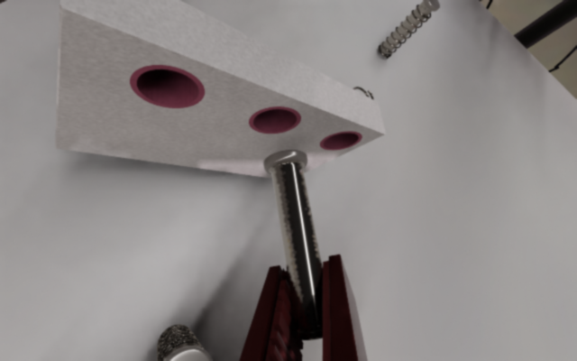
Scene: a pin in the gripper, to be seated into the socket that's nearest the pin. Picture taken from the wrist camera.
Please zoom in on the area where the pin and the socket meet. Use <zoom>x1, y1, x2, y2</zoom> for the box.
<zoom>150, 61, 450, 361</zoom>
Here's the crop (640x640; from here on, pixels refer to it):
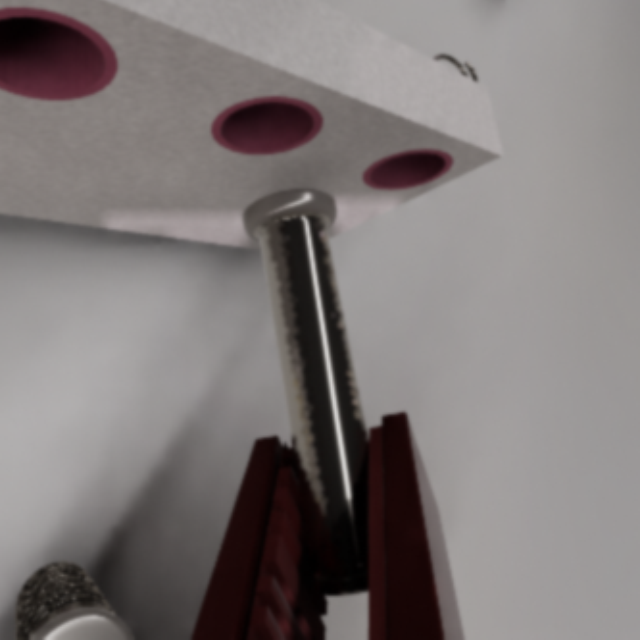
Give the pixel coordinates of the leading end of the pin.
(288, 207)
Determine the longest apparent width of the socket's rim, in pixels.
93 px
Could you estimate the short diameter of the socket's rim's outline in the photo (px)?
48 px
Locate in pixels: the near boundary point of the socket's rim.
(264, 102)
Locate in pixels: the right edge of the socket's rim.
(313, 123)
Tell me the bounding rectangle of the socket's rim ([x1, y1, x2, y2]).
[220, 102, 313, 150]
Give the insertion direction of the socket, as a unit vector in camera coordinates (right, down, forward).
[-0.11, -0.95, 0.30]
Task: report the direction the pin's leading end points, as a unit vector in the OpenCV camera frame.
[-0.17, -0.94, 0.31]
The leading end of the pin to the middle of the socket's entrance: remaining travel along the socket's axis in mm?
16.2 mm
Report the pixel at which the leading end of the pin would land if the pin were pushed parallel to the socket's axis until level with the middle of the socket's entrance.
(278, 126)
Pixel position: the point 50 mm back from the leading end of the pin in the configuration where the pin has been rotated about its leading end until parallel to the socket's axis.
(324, 515)
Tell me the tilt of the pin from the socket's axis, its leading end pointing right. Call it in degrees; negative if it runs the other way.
-3
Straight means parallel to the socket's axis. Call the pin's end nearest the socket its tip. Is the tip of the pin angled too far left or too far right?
Too far left
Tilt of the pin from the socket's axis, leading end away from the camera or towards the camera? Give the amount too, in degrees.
Away, 1°
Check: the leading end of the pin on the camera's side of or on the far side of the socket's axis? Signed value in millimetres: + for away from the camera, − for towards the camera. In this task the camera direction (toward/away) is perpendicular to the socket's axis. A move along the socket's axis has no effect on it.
-0.2
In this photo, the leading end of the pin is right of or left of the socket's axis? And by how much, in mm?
Right, 2.1 mm
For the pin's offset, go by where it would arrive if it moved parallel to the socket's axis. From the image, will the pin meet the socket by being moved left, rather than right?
Yes
